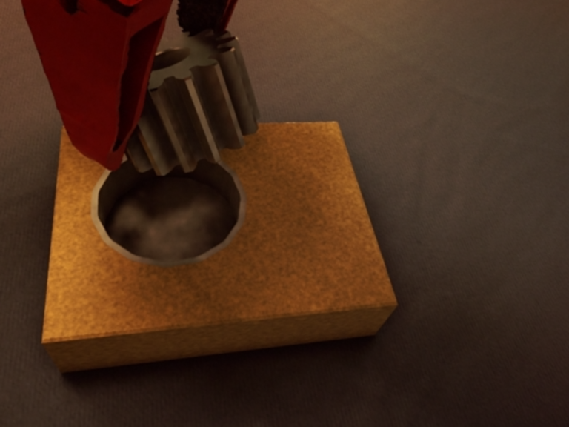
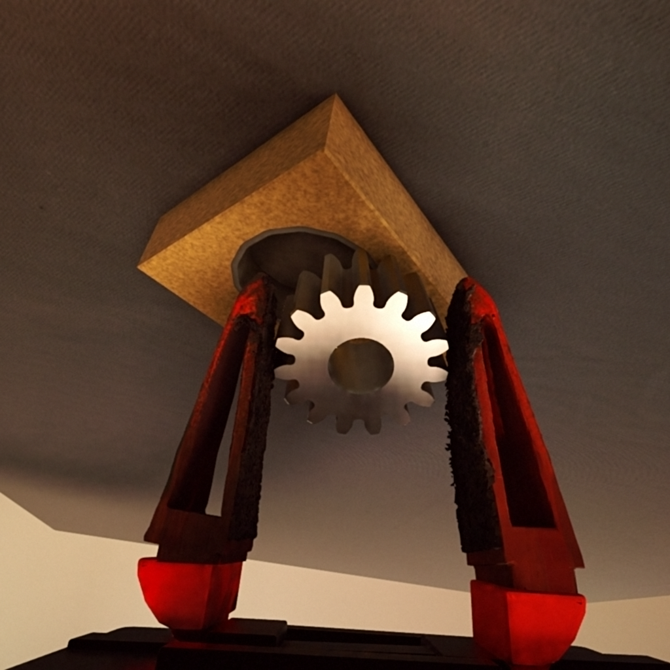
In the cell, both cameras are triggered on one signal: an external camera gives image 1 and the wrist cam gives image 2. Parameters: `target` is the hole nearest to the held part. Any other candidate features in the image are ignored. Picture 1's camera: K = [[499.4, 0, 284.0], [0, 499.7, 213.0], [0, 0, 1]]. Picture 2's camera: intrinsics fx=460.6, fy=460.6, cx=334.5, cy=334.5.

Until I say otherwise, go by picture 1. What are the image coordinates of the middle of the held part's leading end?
(194, 136)

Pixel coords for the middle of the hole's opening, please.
(170, 200)

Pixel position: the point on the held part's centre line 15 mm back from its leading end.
(177, 92)

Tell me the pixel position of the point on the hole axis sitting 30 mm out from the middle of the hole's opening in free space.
(167, 132)

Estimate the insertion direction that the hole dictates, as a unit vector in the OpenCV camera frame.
[-0.15, 0.58, 0.80]

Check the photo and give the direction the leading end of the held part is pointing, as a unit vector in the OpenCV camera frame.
[0.23, 0.77, 0.60]

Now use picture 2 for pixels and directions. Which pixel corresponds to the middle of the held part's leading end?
(357, 320)

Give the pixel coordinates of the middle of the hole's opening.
(307, 285)

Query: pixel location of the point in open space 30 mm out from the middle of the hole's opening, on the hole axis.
(292, 368)

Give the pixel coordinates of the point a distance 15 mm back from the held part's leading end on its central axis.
(359, 345)

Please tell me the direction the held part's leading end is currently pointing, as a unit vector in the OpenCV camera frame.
[0.02, -0.47, 0.88]

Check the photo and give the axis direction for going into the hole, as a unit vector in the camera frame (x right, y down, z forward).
[0.10, -0.82, 0.57]

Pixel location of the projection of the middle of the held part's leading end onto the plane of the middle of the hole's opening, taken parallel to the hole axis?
(361, 285)

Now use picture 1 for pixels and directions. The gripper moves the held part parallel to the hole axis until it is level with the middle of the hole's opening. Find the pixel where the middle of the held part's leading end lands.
(194, 164)

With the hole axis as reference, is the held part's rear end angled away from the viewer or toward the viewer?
Away

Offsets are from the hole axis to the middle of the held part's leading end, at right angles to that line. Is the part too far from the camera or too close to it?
Too far from the camera, by 14.7 mm.

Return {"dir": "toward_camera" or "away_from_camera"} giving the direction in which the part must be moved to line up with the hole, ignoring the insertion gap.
{"dir": "toward_camera"}

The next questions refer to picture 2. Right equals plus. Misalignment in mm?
16.2 mm

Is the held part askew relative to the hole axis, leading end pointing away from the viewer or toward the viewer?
Away

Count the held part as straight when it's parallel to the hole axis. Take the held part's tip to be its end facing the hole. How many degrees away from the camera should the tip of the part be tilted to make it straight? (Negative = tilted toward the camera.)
-27°
